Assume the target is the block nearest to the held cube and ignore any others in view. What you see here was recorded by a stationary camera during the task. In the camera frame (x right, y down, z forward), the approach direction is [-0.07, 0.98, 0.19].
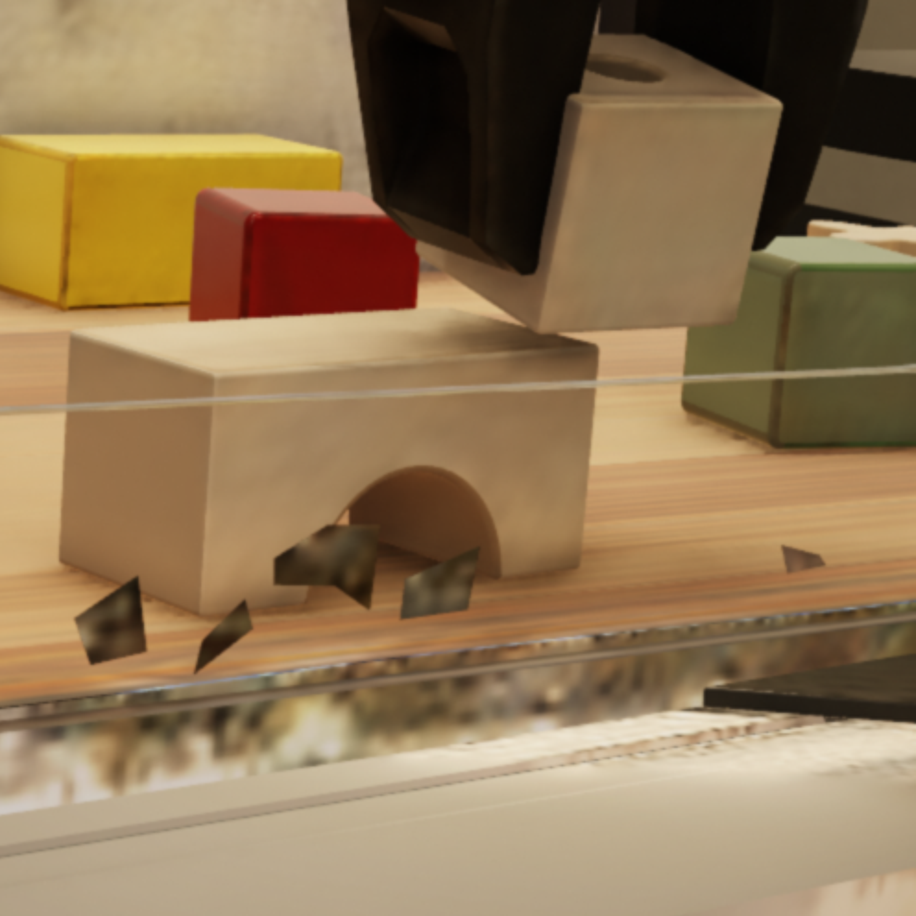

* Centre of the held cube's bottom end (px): (573, 290)
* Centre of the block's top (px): (341, 336)
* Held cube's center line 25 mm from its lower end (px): (610, 97)
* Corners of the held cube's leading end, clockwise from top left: (411, 253), (606, 247), (738, 327), (536, 336)
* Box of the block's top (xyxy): [65, 305, 605, 372]
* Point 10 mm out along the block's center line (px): (346, 254)
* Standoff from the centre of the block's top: 6 mm
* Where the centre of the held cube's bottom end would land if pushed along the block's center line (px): (569, 337)
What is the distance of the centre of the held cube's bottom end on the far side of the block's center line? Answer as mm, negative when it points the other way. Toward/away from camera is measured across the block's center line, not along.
13
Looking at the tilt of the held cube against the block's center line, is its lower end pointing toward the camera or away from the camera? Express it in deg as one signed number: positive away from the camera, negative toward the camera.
10
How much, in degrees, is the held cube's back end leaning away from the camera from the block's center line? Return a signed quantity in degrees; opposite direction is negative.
-10
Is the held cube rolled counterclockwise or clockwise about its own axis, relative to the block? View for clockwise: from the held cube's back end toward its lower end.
Clockwise
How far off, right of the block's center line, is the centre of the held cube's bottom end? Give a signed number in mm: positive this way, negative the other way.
28
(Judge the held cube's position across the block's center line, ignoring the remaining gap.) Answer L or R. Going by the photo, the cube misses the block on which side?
R
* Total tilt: 11°
